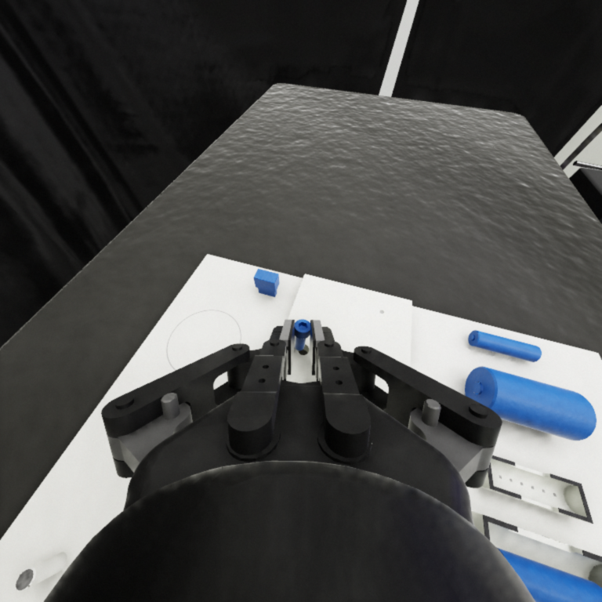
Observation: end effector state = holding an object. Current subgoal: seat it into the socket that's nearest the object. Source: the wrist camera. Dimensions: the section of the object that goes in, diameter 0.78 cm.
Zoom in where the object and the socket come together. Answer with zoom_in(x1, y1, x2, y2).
zoom_in(240, 290, 340, 390)
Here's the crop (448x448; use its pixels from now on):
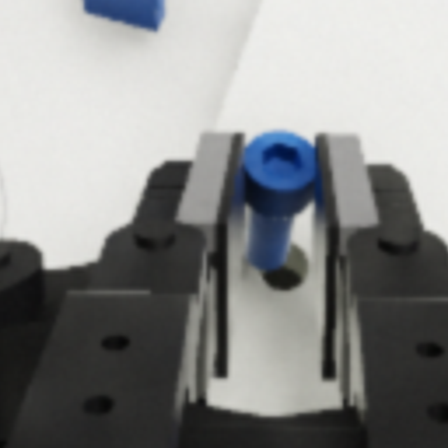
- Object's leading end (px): (265, 253)
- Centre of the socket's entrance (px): (283, 265)
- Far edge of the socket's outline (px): (285, 241)
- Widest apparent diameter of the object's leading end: 44 px
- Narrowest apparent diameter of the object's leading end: 37 px
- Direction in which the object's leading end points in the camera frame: [-0.10, 0.70, 0.71]
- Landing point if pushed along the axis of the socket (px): (265, 258)

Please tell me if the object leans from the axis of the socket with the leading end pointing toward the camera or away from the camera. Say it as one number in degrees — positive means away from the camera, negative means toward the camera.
-12.4

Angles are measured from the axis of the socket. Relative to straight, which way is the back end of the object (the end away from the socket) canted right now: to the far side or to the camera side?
Far side

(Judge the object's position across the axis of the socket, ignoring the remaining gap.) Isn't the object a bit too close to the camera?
No

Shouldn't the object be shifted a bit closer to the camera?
Yes

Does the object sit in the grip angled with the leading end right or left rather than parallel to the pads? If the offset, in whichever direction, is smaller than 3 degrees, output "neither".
Left
